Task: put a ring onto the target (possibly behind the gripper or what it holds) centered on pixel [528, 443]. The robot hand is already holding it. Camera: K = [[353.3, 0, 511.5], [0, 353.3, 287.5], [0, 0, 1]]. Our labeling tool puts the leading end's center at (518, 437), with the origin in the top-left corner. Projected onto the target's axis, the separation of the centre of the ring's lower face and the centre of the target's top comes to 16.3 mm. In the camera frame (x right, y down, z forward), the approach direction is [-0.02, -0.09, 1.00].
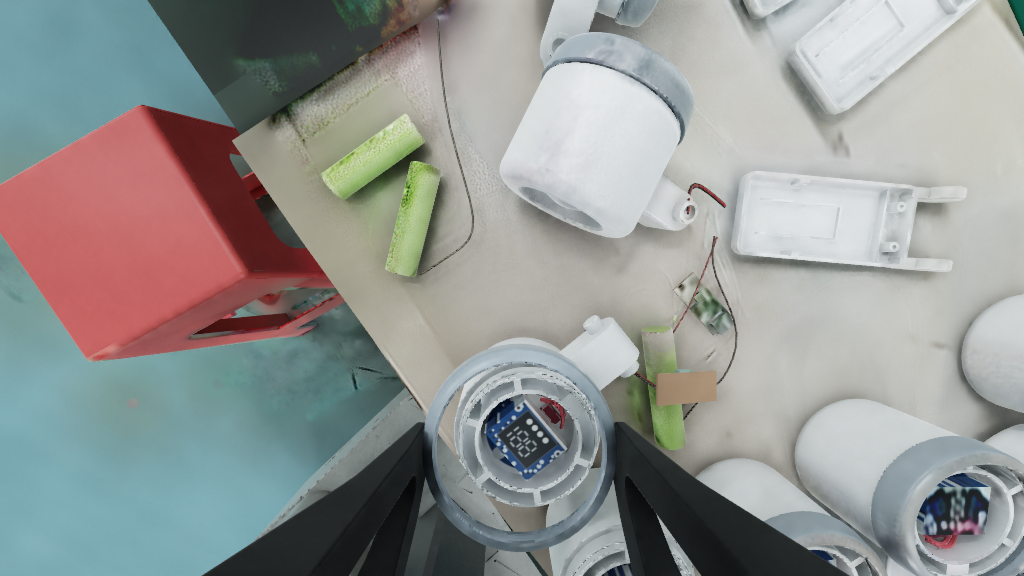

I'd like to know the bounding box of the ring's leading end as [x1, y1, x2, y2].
[426, 343, 611, 536]
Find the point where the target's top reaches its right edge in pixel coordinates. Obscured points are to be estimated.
(597, 435)
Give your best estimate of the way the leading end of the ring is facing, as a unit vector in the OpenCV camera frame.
[0.01, 0.11, 0.99]
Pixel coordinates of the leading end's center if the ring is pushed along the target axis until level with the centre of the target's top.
(517, 414)
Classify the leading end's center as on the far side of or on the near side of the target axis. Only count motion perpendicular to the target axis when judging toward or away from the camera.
near side
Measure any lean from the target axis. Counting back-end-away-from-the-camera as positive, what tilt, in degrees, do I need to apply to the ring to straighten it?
12 degrees
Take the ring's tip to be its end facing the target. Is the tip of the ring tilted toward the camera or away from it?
away
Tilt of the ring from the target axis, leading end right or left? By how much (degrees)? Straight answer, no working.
0°
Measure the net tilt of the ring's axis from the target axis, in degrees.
12
